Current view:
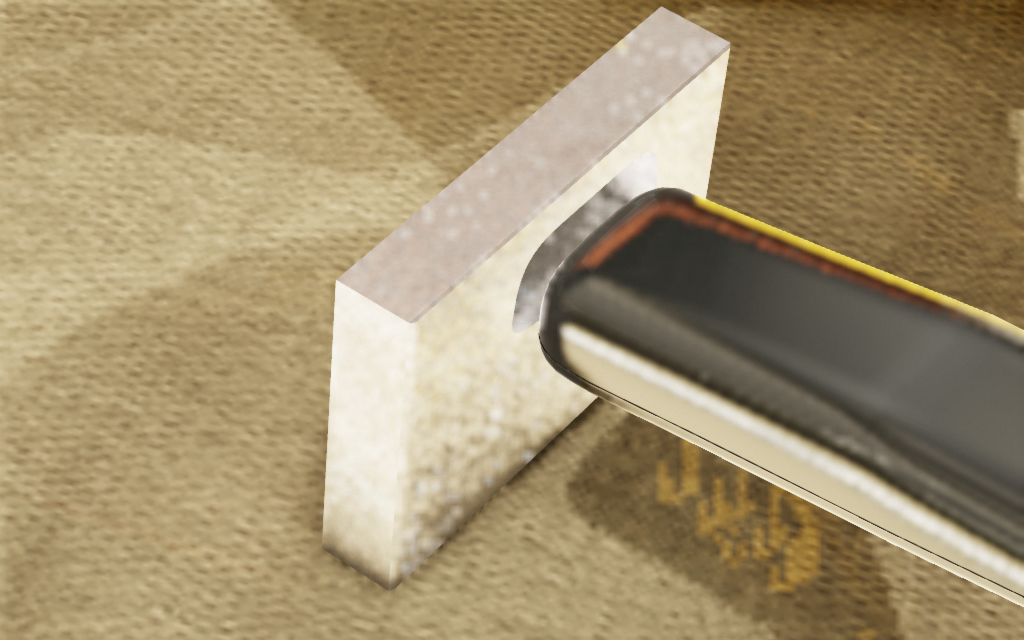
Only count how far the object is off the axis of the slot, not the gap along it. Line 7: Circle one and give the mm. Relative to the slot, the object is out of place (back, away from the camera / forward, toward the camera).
Forward, toward the camera, 7.0 mm
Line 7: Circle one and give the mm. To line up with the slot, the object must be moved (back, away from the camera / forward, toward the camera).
Back, away from the camera, 7.0 mm
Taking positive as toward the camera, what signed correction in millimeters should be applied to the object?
-7.0 mm
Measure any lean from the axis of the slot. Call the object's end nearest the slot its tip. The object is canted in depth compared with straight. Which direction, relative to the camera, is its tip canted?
Away from the camera
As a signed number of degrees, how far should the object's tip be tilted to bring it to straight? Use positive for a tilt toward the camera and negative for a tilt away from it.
+4.5°
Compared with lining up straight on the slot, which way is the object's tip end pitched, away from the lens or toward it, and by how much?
Away from the lens, 4.5°
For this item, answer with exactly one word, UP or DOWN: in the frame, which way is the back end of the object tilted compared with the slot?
UP
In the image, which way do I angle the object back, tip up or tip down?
Tip up
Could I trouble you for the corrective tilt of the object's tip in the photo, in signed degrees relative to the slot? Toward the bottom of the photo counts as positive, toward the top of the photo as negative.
-4.6°
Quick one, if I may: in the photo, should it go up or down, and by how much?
Up, 3.3 mm
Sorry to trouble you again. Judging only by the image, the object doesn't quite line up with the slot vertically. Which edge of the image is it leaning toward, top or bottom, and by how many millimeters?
Bottom, 3.3 mm
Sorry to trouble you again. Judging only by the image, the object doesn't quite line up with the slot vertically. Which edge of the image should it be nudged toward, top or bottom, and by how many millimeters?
Top, 3.3 mm
